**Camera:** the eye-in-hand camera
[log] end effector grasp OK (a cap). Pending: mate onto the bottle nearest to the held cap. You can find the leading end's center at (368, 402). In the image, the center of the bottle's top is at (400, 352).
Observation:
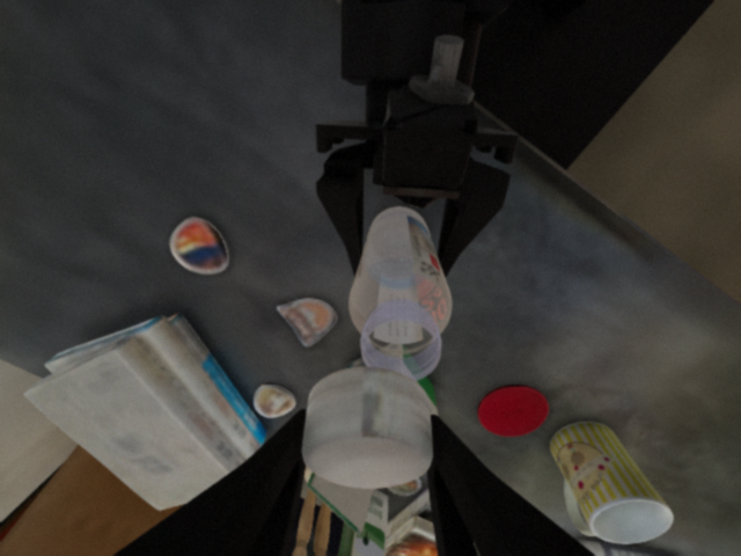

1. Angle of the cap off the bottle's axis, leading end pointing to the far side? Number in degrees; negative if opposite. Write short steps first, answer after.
If it were straight, the cap would be seen about 47° from end-on
It's seen about 59° from end-on
Its rear end leans 59 - 47 = 12° to the far side, so its leading end points to the near side
Final answer: -12
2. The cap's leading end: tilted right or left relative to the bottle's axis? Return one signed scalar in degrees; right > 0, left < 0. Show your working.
Leading end at (368, 402)
20 mm back along its center line: (366, 463)
If it were straight, that would be at (362, 455)
The difference has a component of 3.9 px right
At about 3.37 px/mm, that's 3.9 / 3.37 = 1.2 mm
Its rear end leans asin(1.2 / 20) = 3° that way, so its leading end points left
Final answer: -3
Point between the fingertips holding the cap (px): (367, 426)
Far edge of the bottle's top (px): (398, 383)
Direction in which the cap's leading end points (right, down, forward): [0.02, -0.59, 0.81]
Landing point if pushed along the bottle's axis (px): (374, 351)
